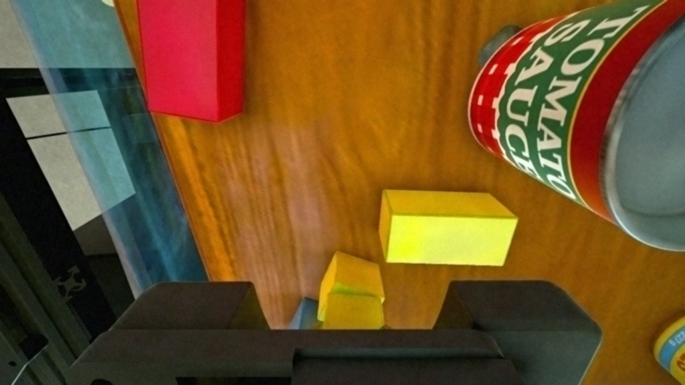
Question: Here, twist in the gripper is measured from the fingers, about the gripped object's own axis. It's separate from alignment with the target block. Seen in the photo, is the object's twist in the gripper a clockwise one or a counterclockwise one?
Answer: It's a clockwise twist.
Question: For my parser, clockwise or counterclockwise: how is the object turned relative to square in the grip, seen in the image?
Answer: clockwise
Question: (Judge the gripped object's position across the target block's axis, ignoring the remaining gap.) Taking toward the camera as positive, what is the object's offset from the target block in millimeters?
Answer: -2.6 mm
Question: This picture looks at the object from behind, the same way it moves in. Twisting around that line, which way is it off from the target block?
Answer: Counterclockwise.
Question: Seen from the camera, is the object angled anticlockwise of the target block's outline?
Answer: Yes
